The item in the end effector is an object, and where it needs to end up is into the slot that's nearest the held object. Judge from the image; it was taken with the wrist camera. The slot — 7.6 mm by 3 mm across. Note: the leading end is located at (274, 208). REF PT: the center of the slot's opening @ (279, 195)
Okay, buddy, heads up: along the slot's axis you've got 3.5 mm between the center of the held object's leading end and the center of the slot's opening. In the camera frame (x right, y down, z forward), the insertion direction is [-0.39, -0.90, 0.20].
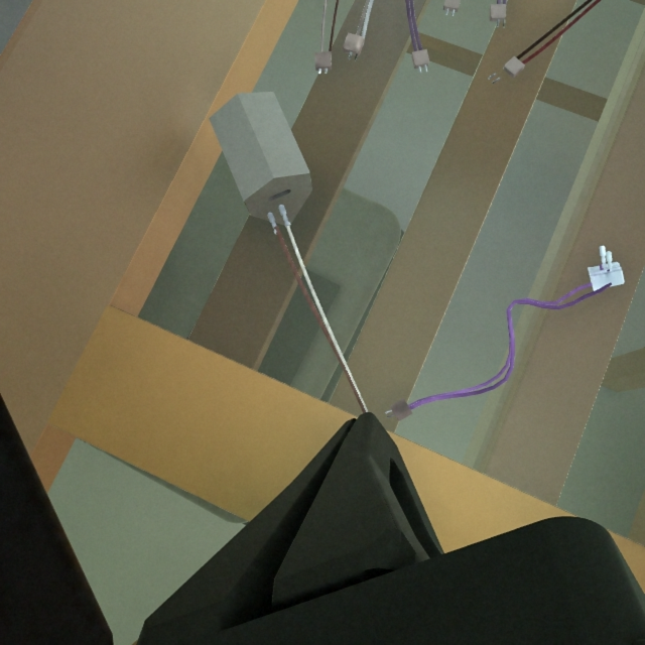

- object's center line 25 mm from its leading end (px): (304, 279)
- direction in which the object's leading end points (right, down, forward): [-0.37, -0.88, 0.29]
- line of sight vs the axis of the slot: 66 degrees
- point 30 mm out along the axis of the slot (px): (317, 281)
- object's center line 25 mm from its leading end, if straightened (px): (306, 281)
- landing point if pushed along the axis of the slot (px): (270, 198)
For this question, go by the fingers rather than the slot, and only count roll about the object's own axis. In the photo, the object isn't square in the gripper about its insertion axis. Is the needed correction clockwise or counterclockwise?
Clockwise
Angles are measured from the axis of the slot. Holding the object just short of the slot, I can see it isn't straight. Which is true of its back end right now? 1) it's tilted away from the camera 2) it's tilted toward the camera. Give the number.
2
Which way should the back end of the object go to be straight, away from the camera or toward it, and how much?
Away from the camera, 6 degrees.
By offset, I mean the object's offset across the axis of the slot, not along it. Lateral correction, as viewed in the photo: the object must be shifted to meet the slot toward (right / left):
Right
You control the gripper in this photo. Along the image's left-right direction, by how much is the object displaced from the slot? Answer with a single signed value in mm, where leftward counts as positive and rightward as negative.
+3.0 mm
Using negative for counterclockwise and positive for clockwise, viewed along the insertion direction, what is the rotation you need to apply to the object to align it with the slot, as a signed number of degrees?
+31°
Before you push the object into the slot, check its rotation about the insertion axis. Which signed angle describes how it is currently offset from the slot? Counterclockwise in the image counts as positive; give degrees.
+31°
